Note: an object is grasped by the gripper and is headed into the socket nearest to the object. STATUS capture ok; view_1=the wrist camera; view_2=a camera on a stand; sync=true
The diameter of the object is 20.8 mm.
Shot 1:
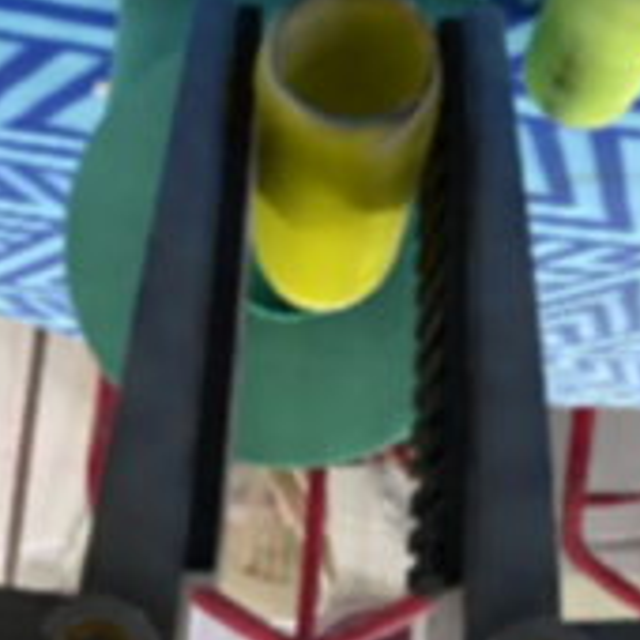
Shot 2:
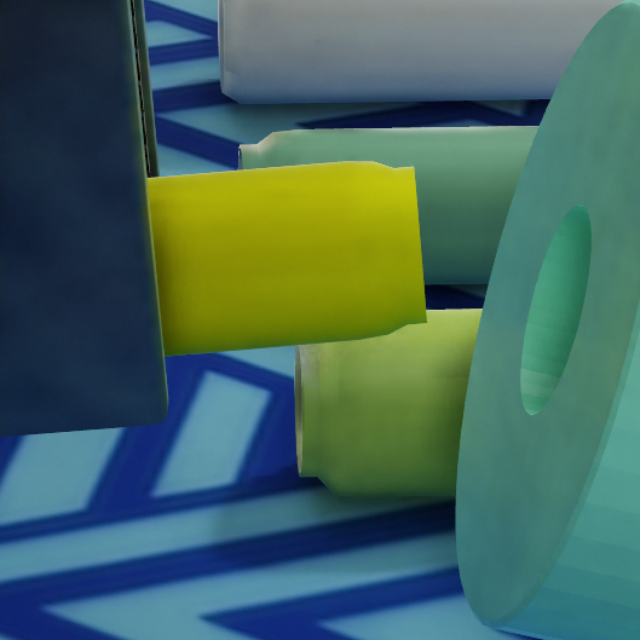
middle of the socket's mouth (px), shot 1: [288, 242]
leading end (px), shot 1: [323, 252]
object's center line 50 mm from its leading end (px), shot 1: [347, 84]
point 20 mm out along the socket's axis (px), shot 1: [284, 241]
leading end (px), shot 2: [420, 244]
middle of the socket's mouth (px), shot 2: [555, 309]
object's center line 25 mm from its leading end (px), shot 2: [205, 263]
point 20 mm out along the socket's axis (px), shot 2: [391, 270]
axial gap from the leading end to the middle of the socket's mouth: 16 mm
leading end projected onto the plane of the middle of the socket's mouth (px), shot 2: [554, 276]
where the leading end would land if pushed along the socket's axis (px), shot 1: [323, 252]
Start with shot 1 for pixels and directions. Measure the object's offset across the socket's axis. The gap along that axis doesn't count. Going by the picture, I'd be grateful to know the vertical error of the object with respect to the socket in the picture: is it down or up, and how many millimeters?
Down, 2 mm
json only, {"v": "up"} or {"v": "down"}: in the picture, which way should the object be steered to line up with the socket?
{"v": "up"}
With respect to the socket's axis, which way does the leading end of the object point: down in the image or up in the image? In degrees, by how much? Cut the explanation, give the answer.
down, 21 degrees
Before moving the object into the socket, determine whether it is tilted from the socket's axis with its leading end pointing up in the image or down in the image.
down
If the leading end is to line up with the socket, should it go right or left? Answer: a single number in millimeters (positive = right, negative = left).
-6
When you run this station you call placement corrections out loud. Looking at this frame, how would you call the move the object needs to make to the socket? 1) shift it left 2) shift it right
1
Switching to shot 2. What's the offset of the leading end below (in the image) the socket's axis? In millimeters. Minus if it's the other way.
-4
